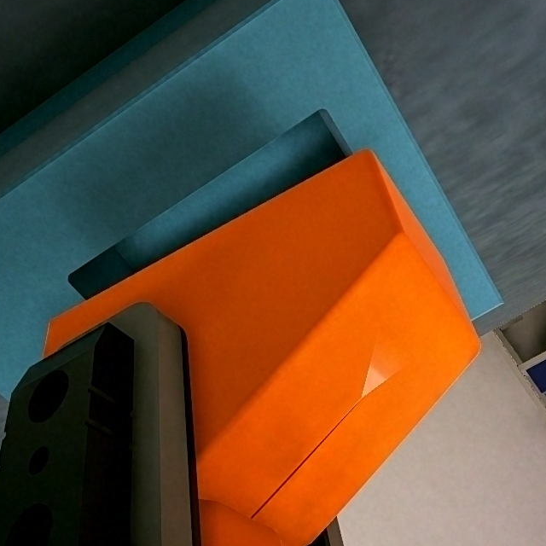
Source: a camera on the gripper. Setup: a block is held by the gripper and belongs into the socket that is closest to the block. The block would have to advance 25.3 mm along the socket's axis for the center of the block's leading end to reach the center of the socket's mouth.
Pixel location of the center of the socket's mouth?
[231, 252]
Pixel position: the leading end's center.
[241, 292]
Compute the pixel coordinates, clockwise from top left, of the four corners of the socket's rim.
[64, 277], [324, 106], [398, 227], [155, 372]
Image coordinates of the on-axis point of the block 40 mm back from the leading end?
[266, 535]
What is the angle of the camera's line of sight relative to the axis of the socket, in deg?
29.6°
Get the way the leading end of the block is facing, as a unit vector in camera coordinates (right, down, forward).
[-0.06, -0.68, 0.73]
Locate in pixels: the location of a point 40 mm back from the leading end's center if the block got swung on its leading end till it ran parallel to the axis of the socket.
[279, 481]
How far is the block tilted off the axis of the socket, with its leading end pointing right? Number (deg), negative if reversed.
+4.2
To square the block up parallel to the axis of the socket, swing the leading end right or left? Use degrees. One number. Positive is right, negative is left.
-4.2
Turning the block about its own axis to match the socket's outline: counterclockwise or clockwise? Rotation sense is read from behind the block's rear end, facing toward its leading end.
Clockwise
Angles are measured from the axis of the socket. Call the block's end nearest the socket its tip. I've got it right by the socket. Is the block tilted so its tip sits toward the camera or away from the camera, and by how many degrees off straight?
Tip toward the camera, 16.3°
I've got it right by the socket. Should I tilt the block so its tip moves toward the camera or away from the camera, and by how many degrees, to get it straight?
Tip away from the camera, 16.3°
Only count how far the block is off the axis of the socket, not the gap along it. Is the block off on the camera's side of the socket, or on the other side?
the camera's side
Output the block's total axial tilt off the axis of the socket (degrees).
16.9°
